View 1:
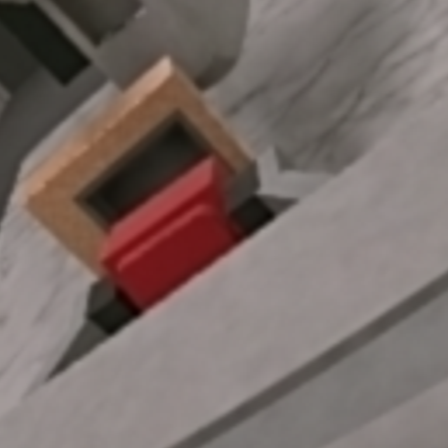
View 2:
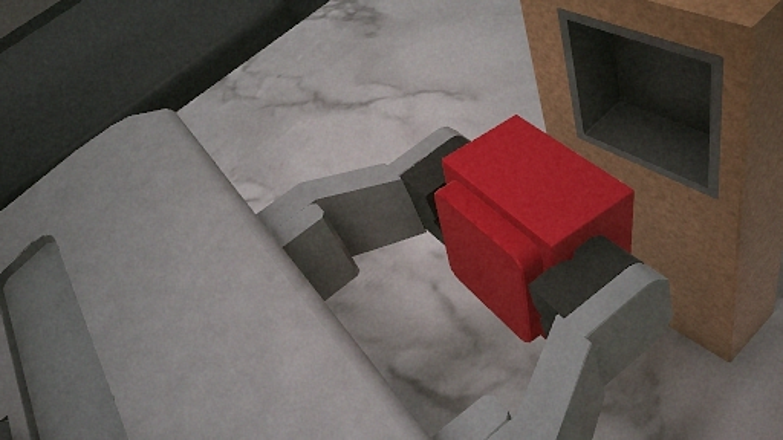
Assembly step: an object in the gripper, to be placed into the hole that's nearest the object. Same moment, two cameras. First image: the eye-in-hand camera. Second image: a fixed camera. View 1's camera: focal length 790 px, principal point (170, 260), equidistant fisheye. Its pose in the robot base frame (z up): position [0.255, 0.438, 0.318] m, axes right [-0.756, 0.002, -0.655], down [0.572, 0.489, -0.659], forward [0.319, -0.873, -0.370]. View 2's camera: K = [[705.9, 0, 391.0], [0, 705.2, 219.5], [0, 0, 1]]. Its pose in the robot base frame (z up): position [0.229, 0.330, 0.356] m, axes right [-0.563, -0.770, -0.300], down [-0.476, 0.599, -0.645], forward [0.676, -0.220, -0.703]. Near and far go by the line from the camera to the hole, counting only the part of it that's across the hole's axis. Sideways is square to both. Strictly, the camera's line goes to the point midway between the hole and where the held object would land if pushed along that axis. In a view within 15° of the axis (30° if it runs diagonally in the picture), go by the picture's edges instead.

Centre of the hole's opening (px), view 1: (170, 203)
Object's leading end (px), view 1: (202, 240)
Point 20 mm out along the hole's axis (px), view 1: (175, 232)
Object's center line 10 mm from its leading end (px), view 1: (200, 258)
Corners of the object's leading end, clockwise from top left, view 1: (111, 227), (214, 153), (294, 253), (192, 319)
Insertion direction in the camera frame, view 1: [-0.06, -0.44, 0.89]
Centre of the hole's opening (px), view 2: (637, 104)
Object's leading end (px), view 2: (572, 207)
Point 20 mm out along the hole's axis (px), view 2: (578, 160)
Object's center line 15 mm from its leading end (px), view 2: (516, 245)
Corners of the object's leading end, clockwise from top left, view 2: (516, 112), (635, 189), (629, 300), (526, 219)
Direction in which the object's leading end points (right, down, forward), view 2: [0.82, -0.51, 0.26]
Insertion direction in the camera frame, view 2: [0.72, -0.63, 0.27]
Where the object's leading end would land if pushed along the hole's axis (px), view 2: (661, 121)
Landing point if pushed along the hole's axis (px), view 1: (192, 195)
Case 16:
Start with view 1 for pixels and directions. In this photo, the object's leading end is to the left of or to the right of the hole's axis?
Right
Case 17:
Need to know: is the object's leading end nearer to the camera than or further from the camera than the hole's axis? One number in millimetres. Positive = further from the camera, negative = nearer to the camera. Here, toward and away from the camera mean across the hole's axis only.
-0.9
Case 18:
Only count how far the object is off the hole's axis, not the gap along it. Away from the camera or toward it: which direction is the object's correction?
Away from the camera.
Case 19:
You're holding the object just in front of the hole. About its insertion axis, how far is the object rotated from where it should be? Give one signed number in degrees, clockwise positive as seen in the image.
+2°
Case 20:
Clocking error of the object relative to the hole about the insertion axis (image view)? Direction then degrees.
CW 2 deg
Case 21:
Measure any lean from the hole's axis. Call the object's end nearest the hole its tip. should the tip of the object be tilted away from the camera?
no
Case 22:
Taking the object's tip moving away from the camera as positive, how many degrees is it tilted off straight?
2°
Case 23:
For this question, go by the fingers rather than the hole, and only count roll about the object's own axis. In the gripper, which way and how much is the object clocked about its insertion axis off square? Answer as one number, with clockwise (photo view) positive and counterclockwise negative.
2°
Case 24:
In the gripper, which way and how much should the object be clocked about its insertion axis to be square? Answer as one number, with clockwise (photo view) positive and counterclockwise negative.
-2°
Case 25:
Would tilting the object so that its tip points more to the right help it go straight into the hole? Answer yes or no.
no
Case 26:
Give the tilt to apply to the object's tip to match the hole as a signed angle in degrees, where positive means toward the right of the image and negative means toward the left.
-9°
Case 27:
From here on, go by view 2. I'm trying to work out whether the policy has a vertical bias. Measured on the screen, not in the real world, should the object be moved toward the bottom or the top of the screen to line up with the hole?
Top
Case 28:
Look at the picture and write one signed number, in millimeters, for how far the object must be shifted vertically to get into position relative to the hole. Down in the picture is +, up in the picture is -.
-6.3 mm
